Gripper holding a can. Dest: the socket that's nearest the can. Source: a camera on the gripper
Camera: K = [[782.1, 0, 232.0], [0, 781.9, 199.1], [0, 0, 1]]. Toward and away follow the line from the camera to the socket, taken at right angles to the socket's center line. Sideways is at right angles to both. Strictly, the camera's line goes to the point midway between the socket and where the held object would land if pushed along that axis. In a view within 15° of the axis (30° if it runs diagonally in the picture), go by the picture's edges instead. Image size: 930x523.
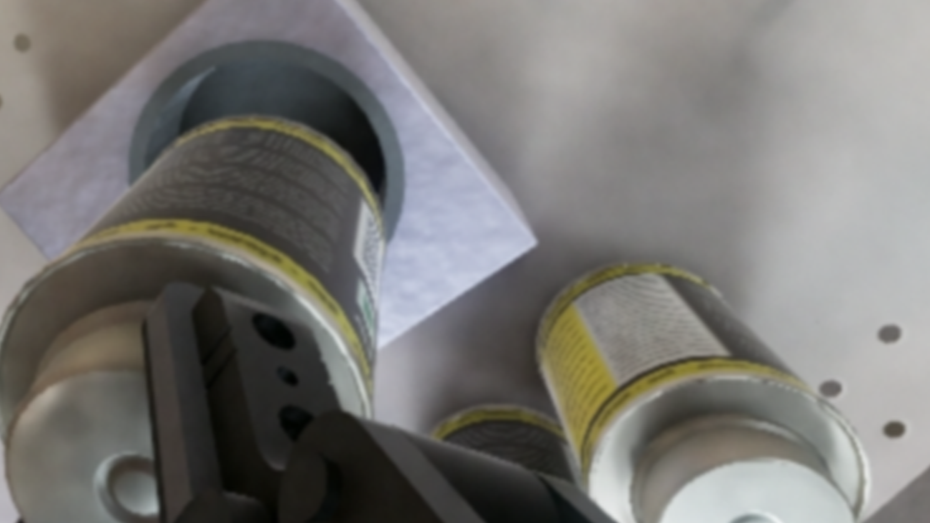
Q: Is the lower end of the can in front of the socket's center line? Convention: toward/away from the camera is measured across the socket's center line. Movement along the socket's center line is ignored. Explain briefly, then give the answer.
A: Leading end at (257, 238), socket at (261, 182)
Gap along the axis ≈ 29.9 mm
Pushed straight in, it lands at (273, 204)
Its miss has a component of 14.4 px away from the viewer
Scale that way ≈ 3.24 px/mm
Offset = 14.4 / 3.24 = 4.4 mm
=> No
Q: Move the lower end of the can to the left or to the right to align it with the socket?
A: Left
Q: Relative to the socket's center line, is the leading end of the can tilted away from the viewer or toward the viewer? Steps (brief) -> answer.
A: If it were straight, the can would be seen about 21° from end-on
It's seen about 25° from end-on
Its rear end leans 25 - 21 = 4° away from the viewer, so its leading end points toward the viewer
=> Toward
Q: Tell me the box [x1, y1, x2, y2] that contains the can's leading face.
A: [136, 114, 386, 349]
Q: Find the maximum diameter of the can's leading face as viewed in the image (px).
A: 255 px
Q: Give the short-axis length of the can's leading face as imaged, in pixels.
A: 231 px
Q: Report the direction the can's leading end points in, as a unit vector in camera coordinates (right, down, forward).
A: [0.21, -0.33, 0.92]
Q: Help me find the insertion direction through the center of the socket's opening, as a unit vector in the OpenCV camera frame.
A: [0.19, -0.28, 0.94]
